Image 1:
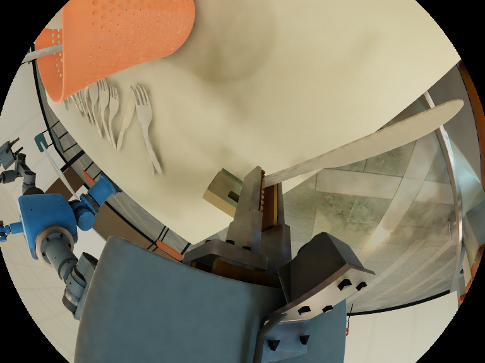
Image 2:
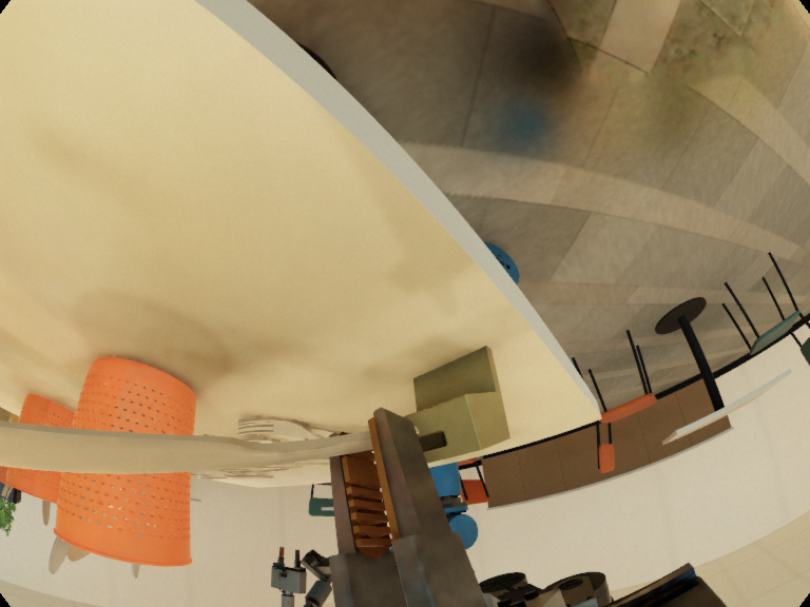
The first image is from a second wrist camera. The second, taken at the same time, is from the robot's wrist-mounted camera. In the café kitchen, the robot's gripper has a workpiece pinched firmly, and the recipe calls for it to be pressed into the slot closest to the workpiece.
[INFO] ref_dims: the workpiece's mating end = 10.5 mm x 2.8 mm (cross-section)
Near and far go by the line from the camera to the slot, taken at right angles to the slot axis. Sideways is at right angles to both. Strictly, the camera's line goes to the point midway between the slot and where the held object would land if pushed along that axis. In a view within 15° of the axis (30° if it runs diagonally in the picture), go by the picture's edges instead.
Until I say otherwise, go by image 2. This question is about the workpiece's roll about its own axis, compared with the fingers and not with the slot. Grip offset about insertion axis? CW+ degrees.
-8°
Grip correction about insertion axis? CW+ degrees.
+8°
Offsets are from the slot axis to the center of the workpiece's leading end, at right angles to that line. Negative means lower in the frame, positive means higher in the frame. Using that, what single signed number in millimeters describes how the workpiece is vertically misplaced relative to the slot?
+5 mm
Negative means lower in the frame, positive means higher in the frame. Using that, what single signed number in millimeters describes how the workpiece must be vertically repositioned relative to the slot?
-5 mm
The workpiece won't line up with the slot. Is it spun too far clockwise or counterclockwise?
It's spun 18° too far counterclockwise.
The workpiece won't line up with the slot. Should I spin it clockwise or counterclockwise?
Spin it 18° clockwise.
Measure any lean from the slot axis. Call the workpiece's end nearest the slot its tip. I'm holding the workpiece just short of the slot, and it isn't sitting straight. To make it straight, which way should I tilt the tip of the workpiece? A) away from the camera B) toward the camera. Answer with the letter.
B
